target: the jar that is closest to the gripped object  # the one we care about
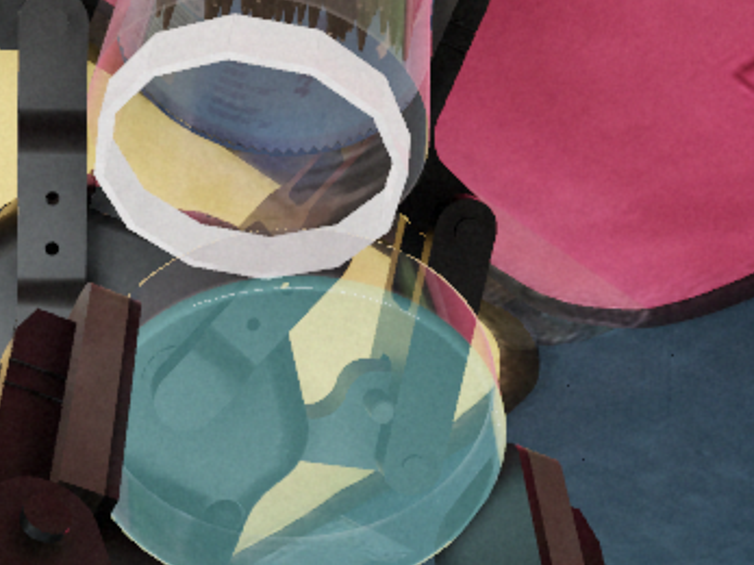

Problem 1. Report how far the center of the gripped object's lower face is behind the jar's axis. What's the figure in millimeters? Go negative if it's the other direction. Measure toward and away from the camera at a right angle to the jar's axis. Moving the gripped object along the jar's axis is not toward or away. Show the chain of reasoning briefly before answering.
Leading end at (292, 394), jar at (247, 175)
Gap along the axis ≈ 40.1 mm
Pushed straight on, it lands at (317, 185)
Its miss has a component of 0.6 px away from the viewer
Scale that way ≈ 4.63 px/mm
Offset = 0.6 / 4.63 = 0.1 mm
Answer: 0.1

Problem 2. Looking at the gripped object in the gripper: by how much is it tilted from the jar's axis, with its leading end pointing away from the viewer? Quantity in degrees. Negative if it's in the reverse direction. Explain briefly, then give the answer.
Leading end at (292, 394)
10 mm back along its center line: (294, 443)
If it were straight, that would be at (285, 455)
The difference has a component of 10.8 px toward the viewer
At about 4.37 px/mm, that's 10.8 / 4.37 = 2.5 mm
Its tail end leans asin(2.5 / 10) = 14° that way, so its leading end points away from the viewer
Answer: 14

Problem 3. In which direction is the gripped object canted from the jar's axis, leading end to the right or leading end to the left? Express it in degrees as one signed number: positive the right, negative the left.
-5
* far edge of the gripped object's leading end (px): (273, 538)
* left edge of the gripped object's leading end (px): (91, 377)
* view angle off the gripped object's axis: 39 deg
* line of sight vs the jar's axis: 45 deg
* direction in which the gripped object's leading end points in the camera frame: [0.01, -0.59, 0.81]
